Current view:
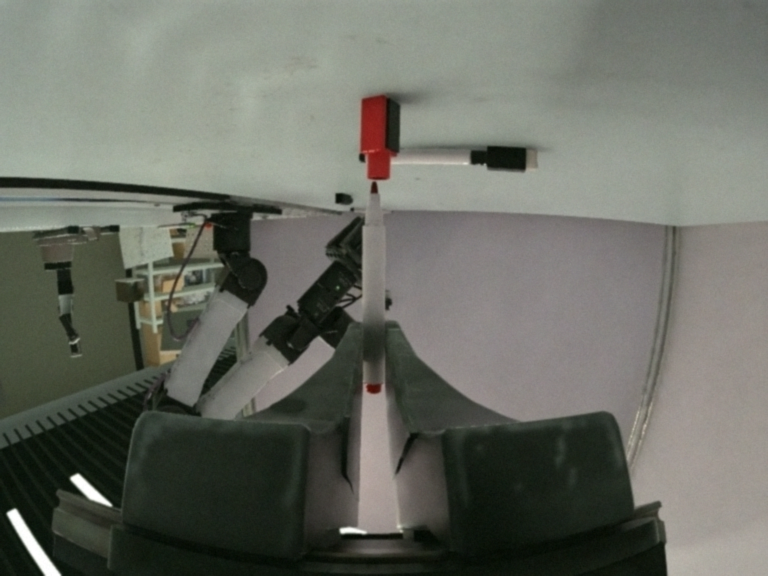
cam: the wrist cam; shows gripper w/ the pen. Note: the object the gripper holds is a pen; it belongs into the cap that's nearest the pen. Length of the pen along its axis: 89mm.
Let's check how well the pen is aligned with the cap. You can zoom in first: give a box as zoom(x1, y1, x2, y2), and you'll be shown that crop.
zoom(310, 160, 410, 260)
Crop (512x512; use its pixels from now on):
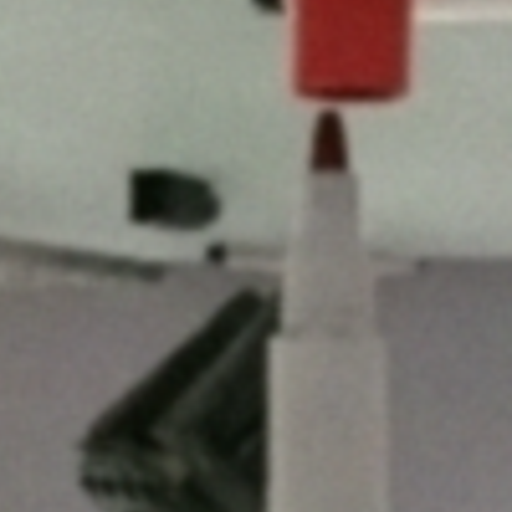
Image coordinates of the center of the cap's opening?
(350, 94)
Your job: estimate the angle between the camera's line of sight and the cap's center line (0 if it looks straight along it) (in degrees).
80
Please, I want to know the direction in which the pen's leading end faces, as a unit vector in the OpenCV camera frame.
[0.00, -0.99, -0.13]
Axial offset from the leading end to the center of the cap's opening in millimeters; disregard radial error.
1 mm
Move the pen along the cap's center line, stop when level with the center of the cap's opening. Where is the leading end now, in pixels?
(329, 99)
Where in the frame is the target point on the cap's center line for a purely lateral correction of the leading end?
(350, 104)
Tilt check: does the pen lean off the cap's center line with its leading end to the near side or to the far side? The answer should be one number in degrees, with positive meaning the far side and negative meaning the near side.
0
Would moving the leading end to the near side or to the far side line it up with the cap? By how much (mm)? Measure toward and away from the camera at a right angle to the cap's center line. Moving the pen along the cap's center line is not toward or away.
Hard to tell from this view: probably between 10 mm to the near side and 1 mm to the far side. A closer look or another angle would help.
